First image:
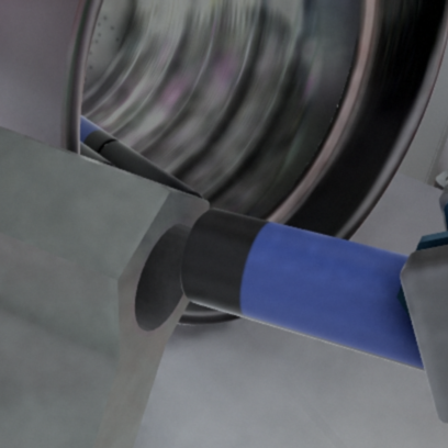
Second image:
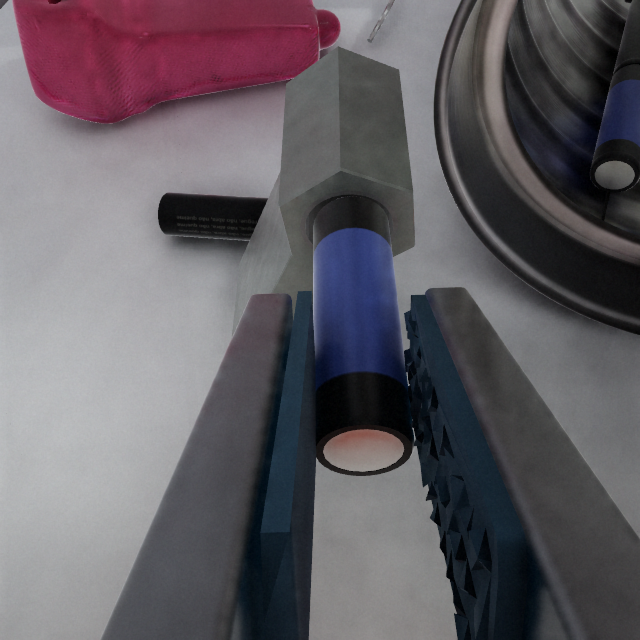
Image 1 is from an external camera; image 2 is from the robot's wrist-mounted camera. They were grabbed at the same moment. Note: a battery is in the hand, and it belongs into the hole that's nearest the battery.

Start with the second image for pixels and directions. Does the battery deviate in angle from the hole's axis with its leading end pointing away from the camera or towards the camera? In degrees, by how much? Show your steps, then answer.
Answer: Leading end at (350, 220)
50 mm back along its center line: (363, 449)
If it were straight, that would be at (358, 466)
The difference has a component of 15.3 px towards the camera
At about 3.03 px/mm, that's 15.3 / 3.03 = 5.0 mm
Its back end leans asin(5.0 / 50) = 6° that way, so its leading end points away from the camera
Answer: Away, 6°

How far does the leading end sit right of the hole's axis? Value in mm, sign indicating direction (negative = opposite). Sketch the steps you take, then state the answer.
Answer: Leading end at (350, 220), hole at (349, 227)
Gap along the axis ≈ 4.0 mm
Pushed straight in, it lands at (350, 205)
Its miss has a component of 1.8 px right
Scale that way ≈ 5.07 px/mm
Offset = 1.8 / 5.07 = 0.4 mm
Answer: 0.4

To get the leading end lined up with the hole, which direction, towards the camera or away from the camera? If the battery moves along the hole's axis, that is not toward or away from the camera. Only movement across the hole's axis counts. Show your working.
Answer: The second image: leading end at (350, 220), hole at (349, 227)
The first image: leading end at (194, 252), hole at (166, 278)
Let g be the gap along the axis, d the offset away from the second image's camera, and s the offset to the right in the second image
s ≈ 0.4 mm
In the second image it looks -1.3 mm out along the axis: 0.71 g + 0.7 d = -1.3
In the first image it looks -5.0 mm across the axis (down is positive): 0.81 d - 0.58 s = -5.0
Solving: g = 4.0 mm, d = -5.9 mm
Answer: Away

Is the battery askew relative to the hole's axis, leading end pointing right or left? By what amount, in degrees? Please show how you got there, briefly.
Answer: Leading end at (350, 220)
50 mm back along its center line: (363, 449)
If it were straight, that would be at (358, 466)
The difference has a component of 5.5 px right
At about 7.09 px/mm, that's 5.5 / 7.09 = 0.8 mm
Its back end leans asin(0.8 / 50) = 1° that way, so its leading end points left
Answer: Left, 1°

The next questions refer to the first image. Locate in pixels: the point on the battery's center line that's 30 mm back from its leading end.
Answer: (392, 306)

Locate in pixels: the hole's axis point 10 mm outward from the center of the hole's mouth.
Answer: (223, 301)

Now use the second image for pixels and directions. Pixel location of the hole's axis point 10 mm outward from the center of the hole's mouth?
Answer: (350, 264)

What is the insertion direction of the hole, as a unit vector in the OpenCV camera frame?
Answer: [0.01, -0.80, 0.60]

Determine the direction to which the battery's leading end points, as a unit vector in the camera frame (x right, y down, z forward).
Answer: [0.00, -0.74, 0.68]

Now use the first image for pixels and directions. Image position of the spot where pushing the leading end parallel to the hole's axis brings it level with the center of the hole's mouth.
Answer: (170, 244)
